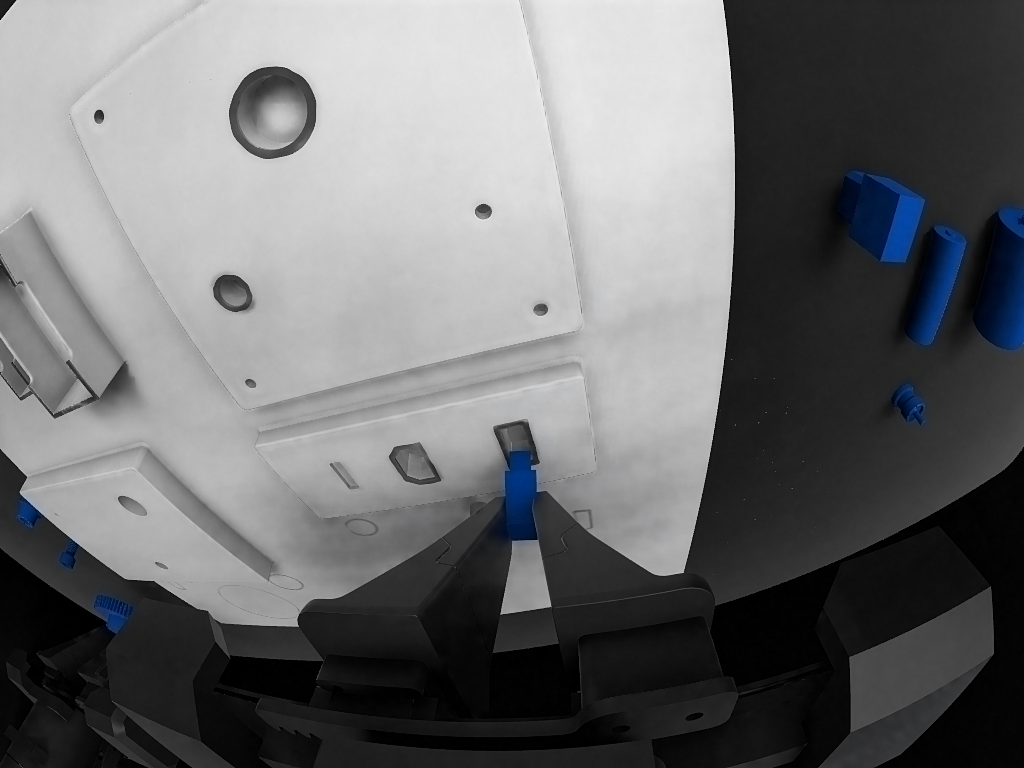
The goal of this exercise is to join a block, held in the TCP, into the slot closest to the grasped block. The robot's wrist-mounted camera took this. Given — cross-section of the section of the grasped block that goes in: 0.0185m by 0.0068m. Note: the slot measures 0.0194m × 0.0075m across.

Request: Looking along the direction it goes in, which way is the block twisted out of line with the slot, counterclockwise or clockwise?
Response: It's twisted 10° clockwise out of line.

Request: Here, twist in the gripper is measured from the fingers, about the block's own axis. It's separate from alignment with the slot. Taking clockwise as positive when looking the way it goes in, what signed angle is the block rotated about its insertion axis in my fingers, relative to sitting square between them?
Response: 8°

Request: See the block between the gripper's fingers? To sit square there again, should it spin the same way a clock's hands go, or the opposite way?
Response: It should spin the opposite way to a clock's hands, by 8°.

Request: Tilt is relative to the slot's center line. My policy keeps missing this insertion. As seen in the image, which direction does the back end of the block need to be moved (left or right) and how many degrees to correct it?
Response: Right, 4 degrees

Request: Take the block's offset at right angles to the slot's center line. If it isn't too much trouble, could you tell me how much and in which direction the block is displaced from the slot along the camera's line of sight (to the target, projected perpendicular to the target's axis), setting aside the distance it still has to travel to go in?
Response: 9.6 mm away from the camera

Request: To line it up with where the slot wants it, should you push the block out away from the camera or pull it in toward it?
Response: Pull in

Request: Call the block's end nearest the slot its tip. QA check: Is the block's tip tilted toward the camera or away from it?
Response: The tip is tilted 4° away from the camera.

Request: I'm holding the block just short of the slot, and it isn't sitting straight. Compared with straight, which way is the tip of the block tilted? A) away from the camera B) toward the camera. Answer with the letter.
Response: A

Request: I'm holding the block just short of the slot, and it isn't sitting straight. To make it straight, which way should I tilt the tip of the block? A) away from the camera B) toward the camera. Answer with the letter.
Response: B
